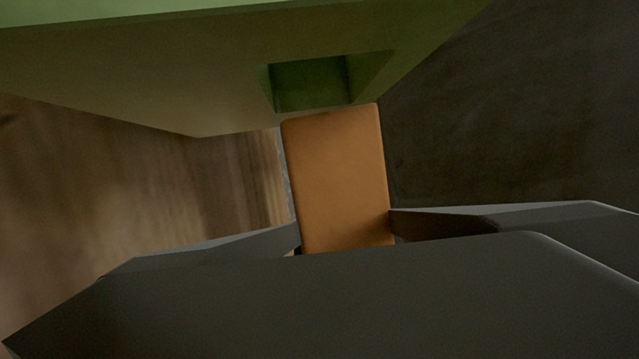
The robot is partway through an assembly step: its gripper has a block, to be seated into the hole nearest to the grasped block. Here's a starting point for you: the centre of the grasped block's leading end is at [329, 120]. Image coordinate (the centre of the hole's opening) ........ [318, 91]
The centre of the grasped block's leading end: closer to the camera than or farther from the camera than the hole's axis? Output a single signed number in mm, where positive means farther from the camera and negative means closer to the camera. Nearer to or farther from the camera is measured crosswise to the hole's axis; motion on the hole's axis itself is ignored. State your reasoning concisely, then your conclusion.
Leading end at [329, 120], hole at [318, 91]
Gap along the axis ≈ 10.4 mm
Pushed straight in, it lands at [326, 100]
Its miss has a component of 9.9 px farther from the camera
Scale that way ≈ 0.63 px/mm
Offset = 9.9 / 0.63 = 15.7 mm
Final answer: 15.7

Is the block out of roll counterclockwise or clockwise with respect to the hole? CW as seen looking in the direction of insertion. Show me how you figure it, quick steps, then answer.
Across its leading end, its midline runs from [292, 126] to [367, 113]
Matched to the hole, that would run from [291, 125] to [365, 114]
So it's rolled about 10° counterclockwise
Final answer: counterclockwise

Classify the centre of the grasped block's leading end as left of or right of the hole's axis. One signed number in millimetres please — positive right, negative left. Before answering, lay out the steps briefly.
Leading end at [329, 120], hole at [318, 91]
Gap along the axis ≈ 10.4 mm
Pushed straight in, it lands at [326, 100]
Its miss has a component of 6.3 px right
Scale that way ≈ 2.08 px/mm
Offset = 6.3 / 2.08 = 3.0 mm
Final answer: 3.0

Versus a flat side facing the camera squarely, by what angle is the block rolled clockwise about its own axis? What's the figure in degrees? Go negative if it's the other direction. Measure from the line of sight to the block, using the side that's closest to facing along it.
-1

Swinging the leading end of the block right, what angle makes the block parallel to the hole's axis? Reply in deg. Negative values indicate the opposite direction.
1

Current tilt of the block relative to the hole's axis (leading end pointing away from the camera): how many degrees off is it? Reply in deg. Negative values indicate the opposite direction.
-1
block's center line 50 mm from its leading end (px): [343, 211]
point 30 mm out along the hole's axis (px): [328, 158]
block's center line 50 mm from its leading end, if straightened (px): [342, 212]
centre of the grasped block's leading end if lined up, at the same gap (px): [322, 114]
